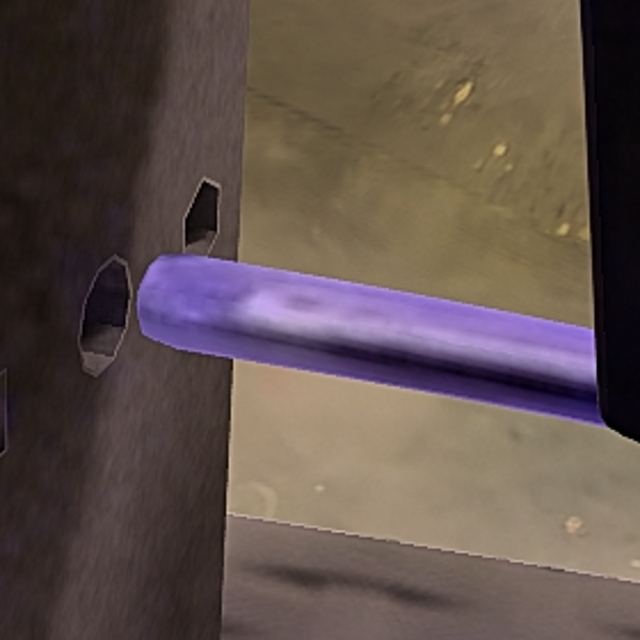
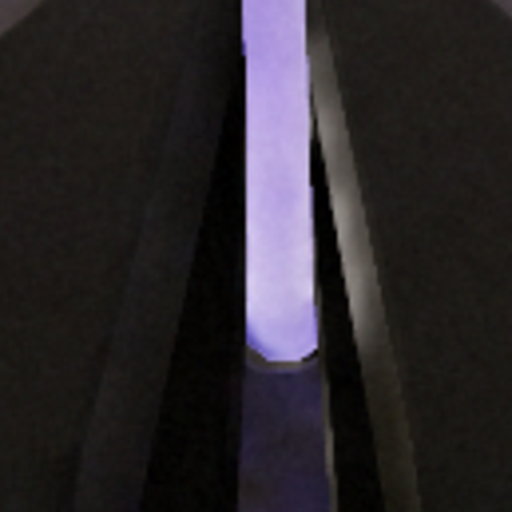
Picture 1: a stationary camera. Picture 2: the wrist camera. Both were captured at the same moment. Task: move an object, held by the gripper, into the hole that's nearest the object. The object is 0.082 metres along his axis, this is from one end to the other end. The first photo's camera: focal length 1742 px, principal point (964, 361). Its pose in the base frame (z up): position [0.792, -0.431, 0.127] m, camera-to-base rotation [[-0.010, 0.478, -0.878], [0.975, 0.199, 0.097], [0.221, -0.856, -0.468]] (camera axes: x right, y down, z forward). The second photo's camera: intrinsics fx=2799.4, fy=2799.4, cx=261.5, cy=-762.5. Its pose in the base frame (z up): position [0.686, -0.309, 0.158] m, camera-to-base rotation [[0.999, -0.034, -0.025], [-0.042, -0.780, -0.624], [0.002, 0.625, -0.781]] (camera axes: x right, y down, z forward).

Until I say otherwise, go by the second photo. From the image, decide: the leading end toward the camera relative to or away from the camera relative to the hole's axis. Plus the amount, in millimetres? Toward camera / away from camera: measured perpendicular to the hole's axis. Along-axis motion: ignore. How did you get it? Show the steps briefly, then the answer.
The second photo: leading end at (285, 324), hole at (281, 311)
The first photo: leading end at (144, 294), hole at (105, 315)
Let g be the gap along the axis, d the offset away from the second photo's camera, and s the offset to the right in the second photo
s ≈ 0.2 mm
In the second photo it looks -0.8 mm out along the axis: 0.51 g + 0.86 d = -0.8
In the first photo it looks 2.1 mm out along the axis: 0.94 g + 0.2 d - 0.28 s = 2.1
Solving: g = 2.9 mm, d = -2.6 mm
Answer: Toward, 2.6 mm
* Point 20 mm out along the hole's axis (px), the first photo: (384, 370)
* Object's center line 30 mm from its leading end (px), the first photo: (562, 379)
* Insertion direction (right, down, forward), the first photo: [-0.98, -0.20, -0.10]
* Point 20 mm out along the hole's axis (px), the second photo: (269, 136)
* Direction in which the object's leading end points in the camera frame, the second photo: [0.03, 0.78, 0.62]
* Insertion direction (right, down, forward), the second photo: [0.04, 0.78, 0.62]
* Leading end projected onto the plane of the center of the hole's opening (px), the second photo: (286, 348)
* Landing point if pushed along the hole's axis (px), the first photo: (103, 285)

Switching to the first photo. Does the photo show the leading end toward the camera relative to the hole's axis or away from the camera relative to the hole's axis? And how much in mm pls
Toward, 1.7 mm

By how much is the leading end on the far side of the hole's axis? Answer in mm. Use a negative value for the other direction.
-1.7
